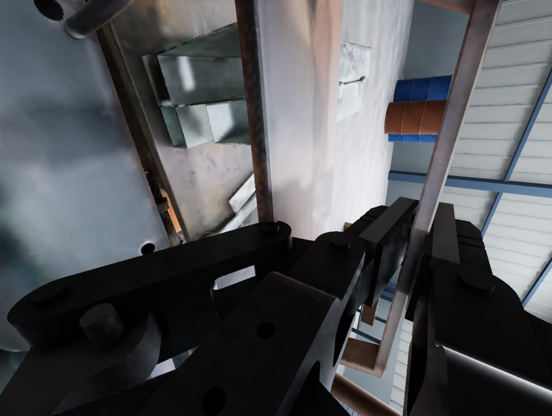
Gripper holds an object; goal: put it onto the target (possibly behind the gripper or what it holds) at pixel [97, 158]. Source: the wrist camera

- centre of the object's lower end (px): (120, 169)
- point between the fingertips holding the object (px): (413, 230)
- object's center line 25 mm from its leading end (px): (134, 172)
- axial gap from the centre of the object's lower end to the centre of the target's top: 10.4 mm
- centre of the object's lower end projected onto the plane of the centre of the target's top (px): (115, 168)
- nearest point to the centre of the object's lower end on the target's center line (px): (102, 159)
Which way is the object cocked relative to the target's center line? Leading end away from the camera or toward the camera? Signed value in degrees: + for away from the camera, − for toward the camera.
0.6
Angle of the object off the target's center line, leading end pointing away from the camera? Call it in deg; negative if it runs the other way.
0.6
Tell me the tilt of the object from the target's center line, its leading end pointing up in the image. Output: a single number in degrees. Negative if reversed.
0.9
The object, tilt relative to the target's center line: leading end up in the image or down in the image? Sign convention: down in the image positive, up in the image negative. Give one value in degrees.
-0.9
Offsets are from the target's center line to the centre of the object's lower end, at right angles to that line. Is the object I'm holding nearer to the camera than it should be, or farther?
It's farther than it should be.
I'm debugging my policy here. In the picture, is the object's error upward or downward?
Downward
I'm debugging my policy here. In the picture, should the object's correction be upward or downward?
Upward
